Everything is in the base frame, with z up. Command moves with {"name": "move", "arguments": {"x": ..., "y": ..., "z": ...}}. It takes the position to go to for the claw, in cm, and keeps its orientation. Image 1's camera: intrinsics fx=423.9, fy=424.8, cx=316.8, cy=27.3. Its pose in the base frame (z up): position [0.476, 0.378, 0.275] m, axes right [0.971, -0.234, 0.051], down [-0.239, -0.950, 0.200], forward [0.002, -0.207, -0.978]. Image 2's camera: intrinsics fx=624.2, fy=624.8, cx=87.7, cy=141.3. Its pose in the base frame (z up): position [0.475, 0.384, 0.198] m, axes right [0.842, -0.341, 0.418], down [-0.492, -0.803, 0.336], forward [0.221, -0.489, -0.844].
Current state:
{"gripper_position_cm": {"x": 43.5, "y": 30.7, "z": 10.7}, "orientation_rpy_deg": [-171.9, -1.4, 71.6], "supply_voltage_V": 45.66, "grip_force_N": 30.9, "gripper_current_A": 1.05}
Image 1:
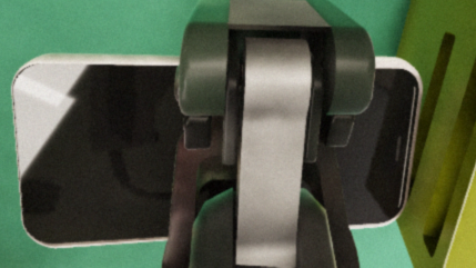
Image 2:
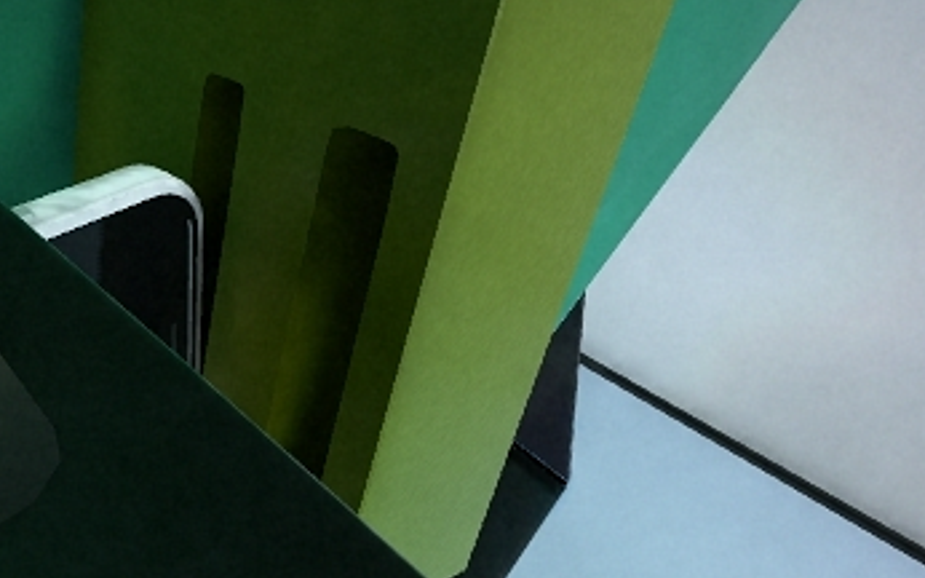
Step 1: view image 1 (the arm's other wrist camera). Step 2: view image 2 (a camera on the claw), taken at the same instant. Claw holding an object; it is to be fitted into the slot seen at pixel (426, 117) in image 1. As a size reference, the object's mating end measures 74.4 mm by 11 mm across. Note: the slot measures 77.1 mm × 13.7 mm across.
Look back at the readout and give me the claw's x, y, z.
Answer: {"x": 43.5, "y": 30.7, "z": 10.7}
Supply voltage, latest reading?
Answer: 45.66 V
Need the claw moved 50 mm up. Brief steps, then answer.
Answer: Now at {"x": 43.5, "y": 30.7, "z": 10.7}
Move by {"x": 0.0, "y": 0.0, "z": 5.0}
x: 43.5 + 0.0 = 43.5
y: 30.7 + 0.0 = 30.7
z: 10.7 + 5.0 = 15.7
Final answer: {"name": "move", "arguments": {"x": 43.5, "y": 30.7, "z": 15.7}}
